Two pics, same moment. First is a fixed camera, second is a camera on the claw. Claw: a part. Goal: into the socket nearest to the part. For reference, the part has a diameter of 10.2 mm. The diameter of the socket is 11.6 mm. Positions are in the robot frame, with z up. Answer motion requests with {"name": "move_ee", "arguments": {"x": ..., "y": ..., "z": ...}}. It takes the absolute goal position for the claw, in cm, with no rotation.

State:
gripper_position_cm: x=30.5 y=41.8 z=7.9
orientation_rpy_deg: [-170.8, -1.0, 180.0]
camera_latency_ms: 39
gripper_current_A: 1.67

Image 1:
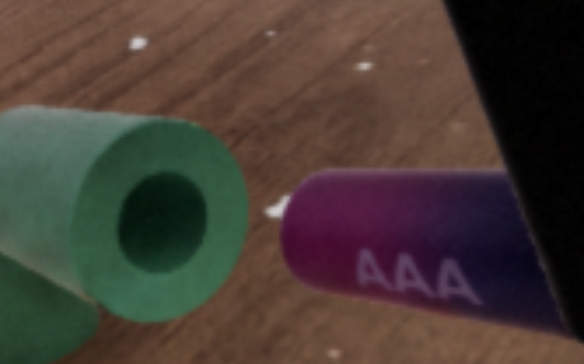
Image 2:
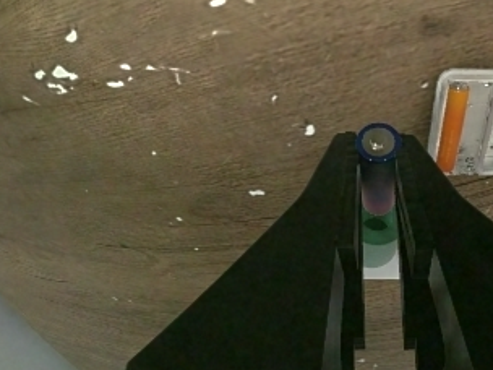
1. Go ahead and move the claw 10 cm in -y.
{"name": "move_ee", "arguments": {"x": 30.5, "y": 31.8, "z": 7.9}}
